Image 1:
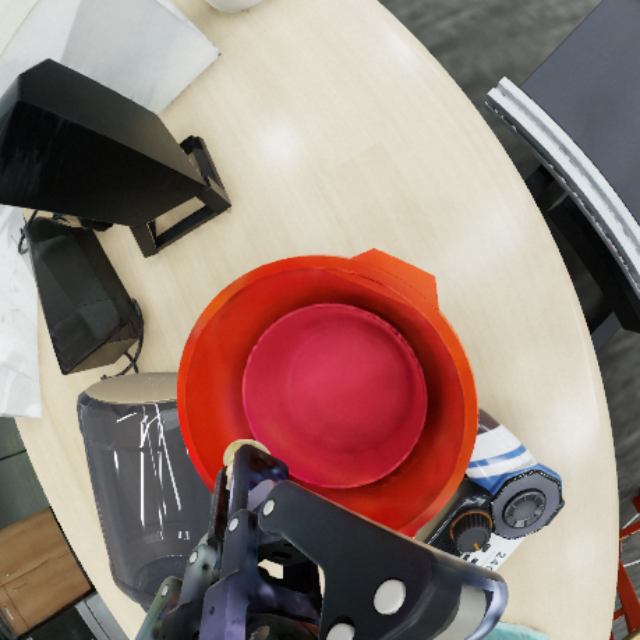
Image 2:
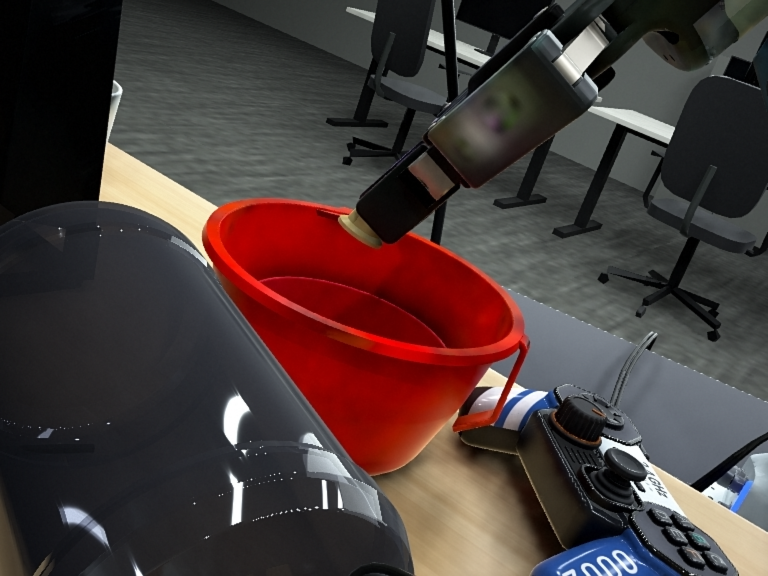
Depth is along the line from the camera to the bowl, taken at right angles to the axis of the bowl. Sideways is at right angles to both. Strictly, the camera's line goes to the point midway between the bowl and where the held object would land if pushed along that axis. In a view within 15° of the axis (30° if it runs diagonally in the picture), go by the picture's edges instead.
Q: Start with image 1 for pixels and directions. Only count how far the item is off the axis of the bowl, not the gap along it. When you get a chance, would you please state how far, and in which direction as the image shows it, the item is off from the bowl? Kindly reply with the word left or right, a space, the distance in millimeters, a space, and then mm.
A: left 7.0 mm

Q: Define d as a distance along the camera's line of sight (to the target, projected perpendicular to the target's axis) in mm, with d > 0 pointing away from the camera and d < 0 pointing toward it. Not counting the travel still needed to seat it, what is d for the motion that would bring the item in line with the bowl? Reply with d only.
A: -22.5

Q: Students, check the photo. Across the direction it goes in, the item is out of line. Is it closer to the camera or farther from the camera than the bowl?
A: Farther

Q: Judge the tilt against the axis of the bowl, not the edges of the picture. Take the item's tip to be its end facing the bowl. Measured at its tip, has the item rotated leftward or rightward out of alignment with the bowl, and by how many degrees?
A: Leftward, 15°
